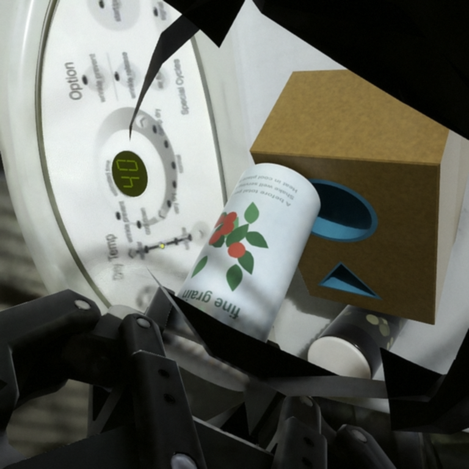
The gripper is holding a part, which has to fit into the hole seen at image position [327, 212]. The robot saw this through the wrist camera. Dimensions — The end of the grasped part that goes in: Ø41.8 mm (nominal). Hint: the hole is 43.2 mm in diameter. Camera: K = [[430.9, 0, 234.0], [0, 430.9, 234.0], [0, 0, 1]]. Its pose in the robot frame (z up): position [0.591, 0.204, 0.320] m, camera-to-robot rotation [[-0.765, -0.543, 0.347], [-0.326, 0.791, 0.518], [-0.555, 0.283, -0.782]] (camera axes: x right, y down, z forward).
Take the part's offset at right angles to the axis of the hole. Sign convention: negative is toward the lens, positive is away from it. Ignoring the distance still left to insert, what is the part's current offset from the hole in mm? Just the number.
-4.3
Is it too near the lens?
Yes
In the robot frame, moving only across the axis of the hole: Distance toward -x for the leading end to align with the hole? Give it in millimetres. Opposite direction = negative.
22.8
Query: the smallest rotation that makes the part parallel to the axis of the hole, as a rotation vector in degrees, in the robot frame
[0, 0, 0]
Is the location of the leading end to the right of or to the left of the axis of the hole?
Left
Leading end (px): [281, 191]
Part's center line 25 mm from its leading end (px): [261, 232]
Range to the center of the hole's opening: 21.6 cm
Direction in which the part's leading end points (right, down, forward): [0.41, -0.79, 0.45]
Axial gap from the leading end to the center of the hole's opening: 1.9 mm
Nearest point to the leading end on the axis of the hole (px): [325, 215]
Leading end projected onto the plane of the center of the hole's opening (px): [282, 188]
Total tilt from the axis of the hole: 1°
